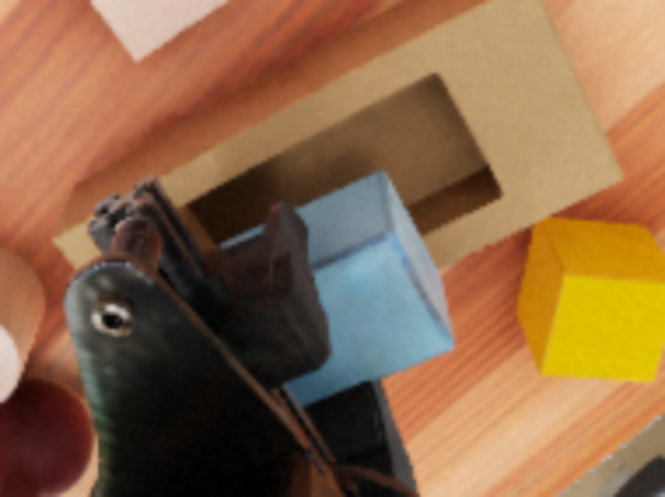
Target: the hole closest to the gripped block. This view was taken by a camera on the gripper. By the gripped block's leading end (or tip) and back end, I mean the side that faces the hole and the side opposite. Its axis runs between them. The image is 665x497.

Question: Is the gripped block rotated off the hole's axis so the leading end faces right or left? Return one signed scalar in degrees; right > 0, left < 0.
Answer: 2
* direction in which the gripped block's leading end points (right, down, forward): [0.00, -0.55, 0.84]
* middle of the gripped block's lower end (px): (283, 281)
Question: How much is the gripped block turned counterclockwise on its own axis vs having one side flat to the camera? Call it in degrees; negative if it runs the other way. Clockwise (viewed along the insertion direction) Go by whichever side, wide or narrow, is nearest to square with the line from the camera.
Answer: 30
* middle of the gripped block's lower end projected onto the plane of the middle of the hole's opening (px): (282, 271)
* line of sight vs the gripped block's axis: 29 deg
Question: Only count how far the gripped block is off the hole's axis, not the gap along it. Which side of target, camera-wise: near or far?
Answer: Far.
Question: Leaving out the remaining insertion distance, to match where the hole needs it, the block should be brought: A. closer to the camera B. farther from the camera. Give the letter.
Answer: A
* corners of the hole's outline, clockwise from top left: (164, 215), (438, 69), (504, 196), (242, 326)
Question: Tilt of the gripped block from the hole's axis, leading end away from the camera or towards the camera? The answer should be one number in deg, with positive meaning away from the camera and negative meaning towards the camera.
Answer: -1
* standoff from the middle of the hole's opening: 4.5 mm
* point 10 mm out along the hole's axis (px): (337, 225)
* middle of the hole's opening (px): (335, 204)
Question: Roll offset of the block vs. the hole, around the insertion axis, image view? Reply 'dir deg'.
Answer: cw 2
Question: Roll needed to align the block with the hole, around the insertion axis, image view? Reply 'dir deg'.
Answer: ccw 2
